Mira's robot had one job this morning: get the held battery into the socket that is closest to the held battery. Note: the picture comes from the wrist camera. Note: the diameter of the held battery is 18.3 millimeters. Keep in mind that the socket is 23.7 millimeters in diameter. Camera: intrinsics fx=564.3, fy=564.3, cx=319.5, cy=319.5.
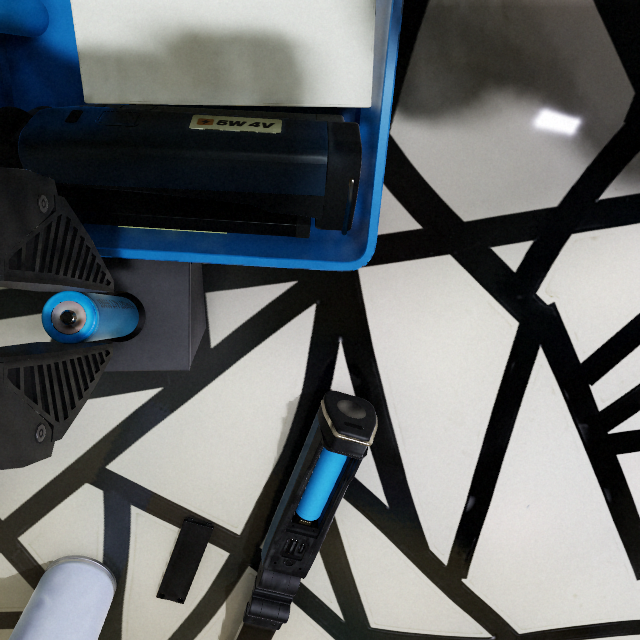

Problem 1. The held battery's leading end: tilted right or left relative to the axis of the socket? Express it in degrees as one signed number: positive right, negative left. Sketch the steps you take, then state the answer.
Leading end at (118, 316)
50 mm back along its center line: (84, 317)
If it were straight, that would be at (99, 316)
The difference has a component of 15.2 px left
At about 2.88 px/mm, that's 15.2 / 2.88 = 5.3 mm
Its rear end leans asin(5.3 / 50) = 6° that way, so its leading end points right
Final answer: 6
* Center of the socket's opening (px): (119, 316)
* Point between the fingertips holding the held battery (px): (74, 317)
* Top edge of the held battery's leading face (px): (118, 296)
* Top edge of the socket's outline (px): (119, 290)
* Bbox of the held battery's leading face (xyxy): [97, 296, 139, 336]
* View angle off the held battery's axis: 14 degrees
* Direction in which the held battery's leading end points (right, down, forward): [-0.10, -0.01, 0.99]
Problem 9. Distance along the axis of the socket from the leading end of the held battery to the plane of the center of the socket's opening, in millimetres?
Can't tell exactly from nearly end-on: probably 0 to 21 mm. A look from the side would settle it.
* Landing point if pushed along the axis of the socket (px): (119, 316)
